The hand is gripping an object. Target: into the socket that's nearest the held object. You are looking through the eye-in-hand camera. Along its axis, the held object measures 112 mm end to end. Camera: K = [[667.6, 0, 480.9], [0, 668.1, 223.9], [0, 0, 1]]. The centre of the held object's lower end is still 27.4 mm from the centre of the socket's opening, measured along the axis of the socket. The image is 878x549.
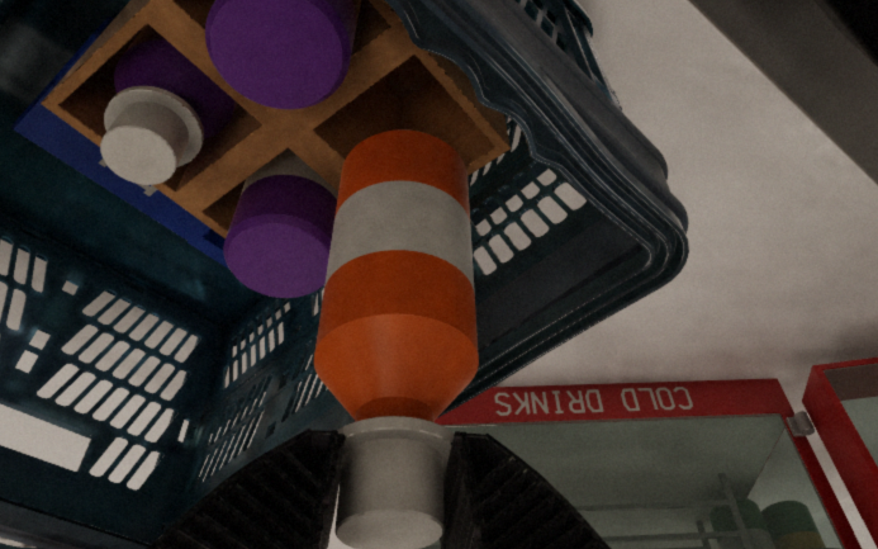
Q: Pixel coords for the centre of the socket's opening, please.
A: (406, 138)
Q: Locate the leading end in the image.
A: (405, 174)
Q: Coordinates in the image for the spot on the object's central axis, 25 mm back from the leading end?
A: (403, 229)
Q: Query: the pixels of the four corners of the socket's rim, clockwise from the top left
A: (312, 129), (414, 53), (496, 147), (398, 210)
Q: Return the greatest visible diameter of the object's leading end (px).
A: 119
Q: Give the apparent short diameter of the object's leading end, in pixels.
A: 90
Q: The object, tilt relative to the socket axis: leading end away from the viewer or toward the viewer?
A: toward
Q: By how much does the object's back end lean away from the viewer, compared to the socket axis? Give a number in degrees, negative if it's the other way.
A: 5
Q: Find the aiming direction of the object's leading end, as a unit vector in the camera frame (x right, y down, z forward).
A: [-0.05, -0.70, 0.71]
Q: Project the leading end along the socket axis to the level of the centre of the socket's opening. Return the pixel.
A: (407, 130)
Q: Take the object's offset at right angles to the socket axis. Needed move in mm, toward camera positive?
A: -3.4 mm
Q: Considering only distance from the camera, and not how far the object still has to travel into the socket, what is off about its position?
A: It is too close to the camera
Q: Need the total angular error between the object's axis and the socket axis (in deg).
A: 5
